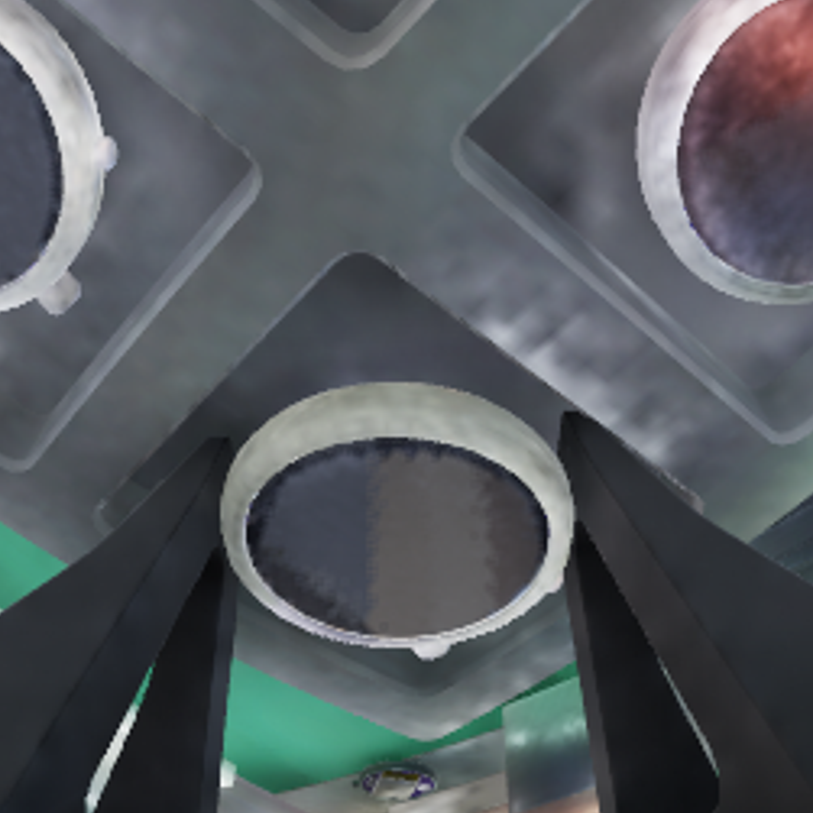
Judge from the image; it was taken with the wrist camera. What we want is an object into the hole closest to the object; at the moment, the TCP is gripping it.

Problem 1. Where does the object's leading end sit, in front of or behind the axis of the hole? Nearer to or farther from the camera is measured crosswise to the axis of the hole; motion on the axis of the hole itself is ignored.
In front
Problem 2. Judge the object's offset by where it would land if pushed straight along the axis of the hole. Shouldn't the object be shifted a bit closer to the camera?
No
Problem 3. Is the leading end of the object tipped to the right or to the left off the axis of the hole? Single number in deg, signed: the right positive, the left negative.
1
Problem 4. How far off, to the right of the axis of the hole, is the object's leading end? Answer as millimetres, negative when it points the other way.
0.2
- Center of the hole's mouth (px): x=395, y=530
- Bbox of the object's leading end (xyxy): [230, 375, 565, 610]
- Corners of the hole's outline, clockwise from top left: x=355, y=238, x=712, y=509, x=422, y=701, x=84, y=521
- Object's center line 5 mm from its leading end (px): x=397, y=535
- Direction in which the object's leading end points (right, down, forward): [-0.03, -0.41, 0.91]
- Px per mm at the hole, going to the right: 7.3
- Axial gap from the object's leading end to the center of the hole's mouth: 0.8 mm
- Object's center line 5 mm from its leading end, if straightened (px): x=397, y=535
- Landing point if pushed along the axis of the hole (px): x=397, y=504
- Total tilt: 1°
